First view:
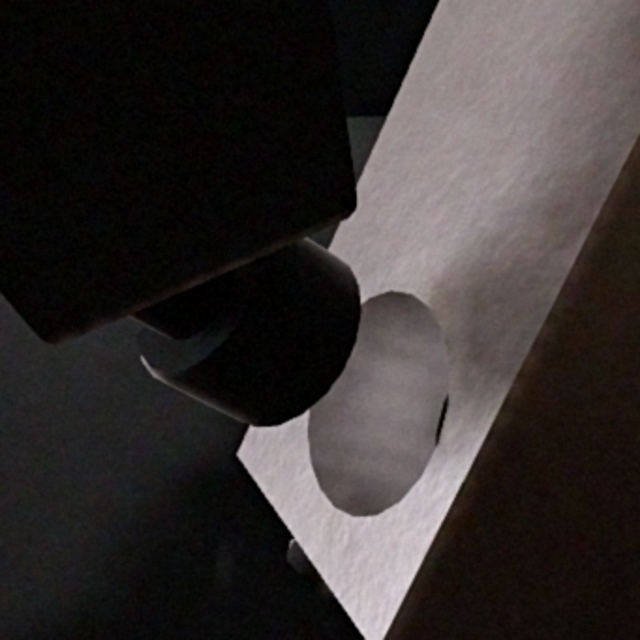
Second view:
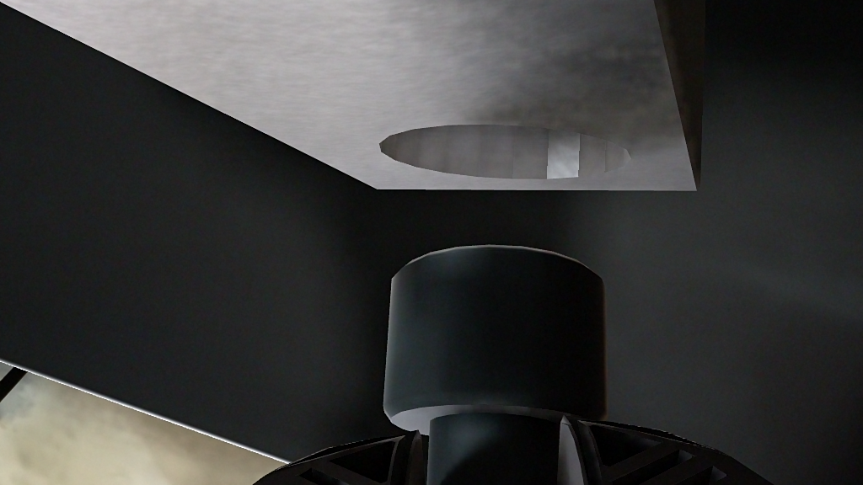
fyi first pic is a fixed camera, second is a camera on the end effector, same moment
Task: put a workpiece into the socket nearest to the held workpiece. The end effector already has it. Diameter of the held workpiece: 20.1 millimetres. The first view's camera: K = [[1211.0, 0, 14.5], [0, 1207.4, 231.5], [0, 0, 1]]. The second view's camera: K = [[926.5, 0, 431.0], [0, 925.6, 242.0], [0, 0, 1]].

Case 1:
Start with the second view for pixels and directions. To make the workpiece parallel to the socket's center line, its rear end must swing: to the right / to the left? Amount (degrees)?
1.6 deg left
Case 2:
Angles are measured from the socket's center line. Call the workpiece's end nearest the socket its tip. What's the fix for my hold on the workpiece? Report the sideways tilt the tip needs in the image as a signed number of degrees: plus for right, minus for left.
1.6°
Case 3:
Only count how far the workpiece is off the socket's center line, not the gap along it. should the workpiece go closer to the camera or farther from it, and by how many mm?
farther from the camera, 5.0 mm
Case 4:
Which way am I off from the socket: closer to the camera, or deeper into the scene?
Closer to the camera.
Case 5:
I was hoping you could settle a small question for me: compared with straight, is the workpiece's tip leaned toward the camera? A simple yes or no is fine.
No
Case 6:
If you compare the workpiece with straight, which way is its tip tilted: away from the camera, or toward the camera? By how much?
Away from the camera, 14.6 degrees
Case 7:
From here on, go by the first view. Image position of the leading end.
(292, 341)
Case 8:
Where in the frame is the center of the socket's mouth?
(372, 401)
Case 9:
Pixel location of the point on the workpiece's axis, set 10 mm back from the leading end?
(224, 303)
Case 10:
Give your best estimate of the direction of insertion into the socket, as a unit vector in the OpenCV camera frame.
[0.93, 0.26, 0.28]
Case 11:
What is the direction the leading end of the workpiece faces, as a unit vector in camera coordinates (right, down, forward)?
[0.80, 0.43, 0.41]
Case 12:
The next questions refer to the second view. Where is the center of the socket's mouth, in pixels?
(503, 155)
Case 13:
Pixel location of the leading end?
(497, 279)
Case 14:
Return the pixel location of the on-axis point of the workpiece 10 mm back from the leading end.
(495, 382)
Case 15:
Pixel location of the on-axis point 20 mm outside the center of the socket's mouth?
(493, 350)
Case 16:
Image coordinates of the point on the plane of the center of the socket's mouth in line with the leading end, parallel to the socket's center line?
(505, 144)
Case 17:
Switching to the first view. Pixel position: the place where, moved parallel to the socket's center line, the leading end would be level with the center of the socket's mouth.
(396, 369)
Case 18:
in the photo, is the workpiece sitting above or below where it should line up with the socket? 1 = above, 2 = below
1
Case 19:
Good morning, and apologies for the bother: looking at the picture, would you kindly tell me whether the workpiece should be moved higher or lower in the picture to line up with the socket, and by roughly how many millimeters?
Lower, by 4.2 mm
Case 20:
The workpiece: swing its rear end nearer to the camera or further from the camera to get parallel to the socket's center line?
further
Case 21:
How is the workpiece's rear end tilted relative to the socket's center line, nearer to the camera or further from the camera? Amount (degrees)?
9.4 deg nearer
